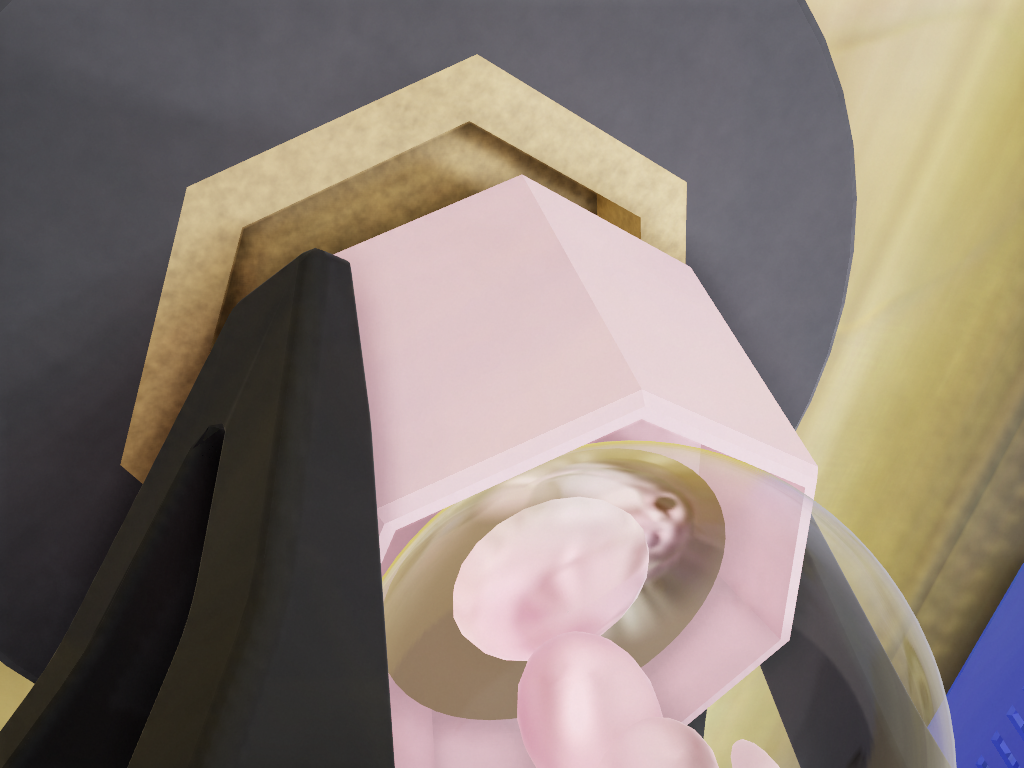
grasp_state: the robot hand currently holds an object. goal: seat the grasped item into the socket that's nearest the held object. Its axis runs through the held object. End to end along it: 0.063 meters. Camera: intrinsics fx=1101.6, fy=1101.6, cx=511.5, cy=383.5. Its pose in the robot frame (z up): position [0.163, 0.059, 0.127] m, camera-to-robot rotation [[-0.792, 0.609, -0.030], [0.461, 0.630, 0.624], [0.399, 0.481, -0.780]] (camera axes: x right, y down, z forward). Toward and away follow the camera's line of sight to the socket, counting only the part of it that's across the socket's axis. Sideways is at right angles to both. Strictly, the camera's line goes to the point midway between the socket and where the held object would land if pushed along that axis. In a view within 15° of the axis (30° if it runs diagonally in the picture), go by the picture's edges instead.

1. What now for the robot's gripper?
Swing the object's tail end 6° right and 2° towards the camera, pivoting on its leading end. Shift the object 1.0 mm left and 2.5 mm towards the camera. Then slide it straight in.
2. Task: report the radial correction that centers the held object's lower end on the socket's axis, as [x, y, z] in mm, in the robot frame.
[0.9, -2.6, 0.0]
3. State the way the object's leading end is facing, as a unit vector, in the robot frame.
[-0.11, -0.04, -0.99]
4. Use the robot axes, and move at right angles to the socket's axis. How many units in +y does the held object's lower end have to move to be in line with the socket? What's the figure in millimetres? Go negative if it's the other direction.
-2.6
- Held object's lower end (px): (475,403)
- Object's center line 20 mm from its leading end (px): (544,535)
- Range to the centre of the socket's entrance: 11.4 cm
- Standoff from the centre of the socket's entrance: 4.5 mm
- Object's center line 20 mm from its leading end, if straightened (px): (560,516)
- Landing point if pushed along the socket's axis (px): (459,381)
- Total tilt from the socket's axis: 6°
